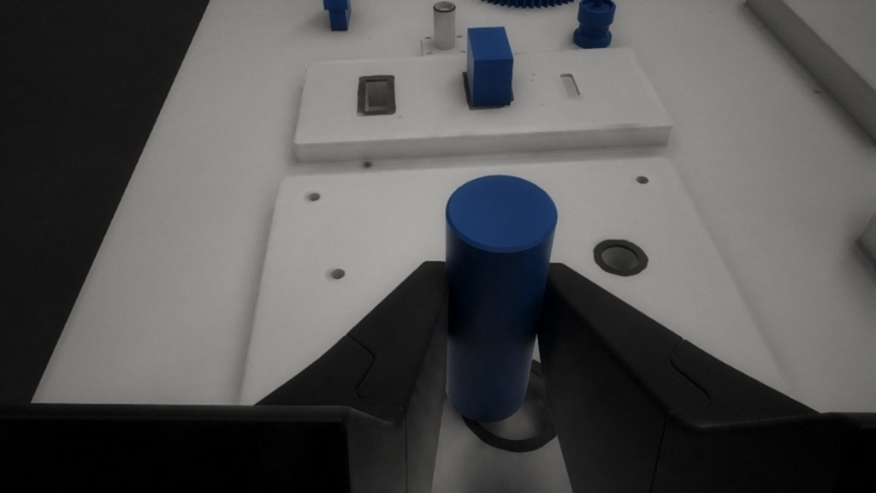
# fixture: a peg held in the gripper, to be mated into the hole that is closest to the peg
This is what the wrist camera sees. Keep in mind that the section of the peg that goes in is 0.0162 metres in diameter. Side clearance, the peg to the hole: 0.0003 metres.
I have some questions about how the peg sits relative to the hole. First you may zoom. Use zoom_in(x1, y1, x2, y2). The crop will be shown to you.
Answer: zoom_in(230, 80, 620, 470)
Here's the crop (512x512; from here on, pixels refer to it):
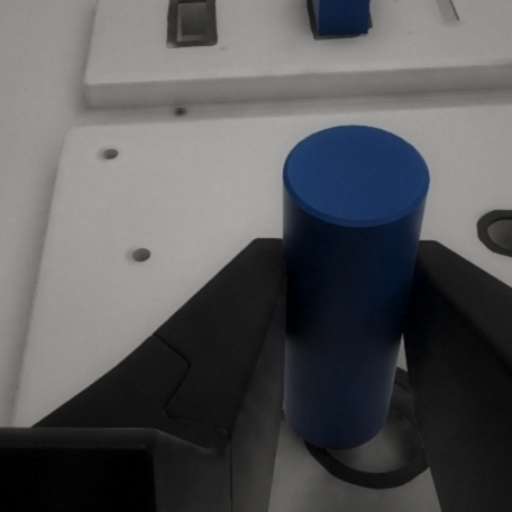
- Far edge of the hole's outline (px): (375, 374)
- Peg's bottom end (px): (335, 403)
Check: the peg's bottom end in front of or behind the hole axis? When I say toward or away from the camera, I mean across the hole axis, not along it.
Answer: Behind
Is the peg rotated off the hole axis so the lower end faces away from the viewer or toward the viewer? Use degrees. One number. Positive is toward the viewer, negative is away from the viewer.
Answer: -2
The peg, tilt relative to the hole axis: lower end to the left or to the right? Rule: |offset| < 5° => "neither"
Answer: neither
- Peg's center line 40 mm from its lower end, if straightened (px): (346, 217)
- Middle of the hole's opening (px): (372, 421)
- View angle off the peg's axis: 31°
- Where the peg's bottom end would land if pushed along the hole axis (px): (335, 408)
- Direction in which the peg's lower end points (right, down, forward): [0.01, 0.68, 0.73]
